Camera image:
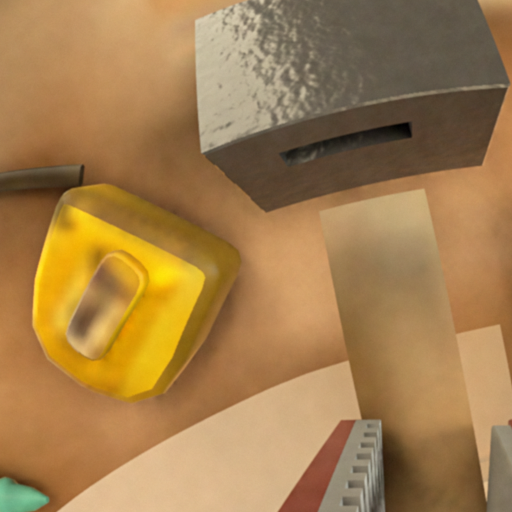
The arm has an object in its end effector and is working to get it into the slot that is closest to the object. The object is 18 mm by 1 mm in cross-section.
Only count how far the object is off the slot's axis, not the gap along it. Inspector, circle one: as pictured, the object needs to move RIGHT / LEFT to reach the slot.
Left

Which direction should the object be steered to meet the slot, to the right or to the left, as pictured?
It should be steered to the left.

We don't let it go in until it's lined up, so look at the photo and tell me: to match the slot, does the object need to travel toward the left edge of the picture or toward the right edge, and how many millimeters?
Toward the left edge, 2 mm
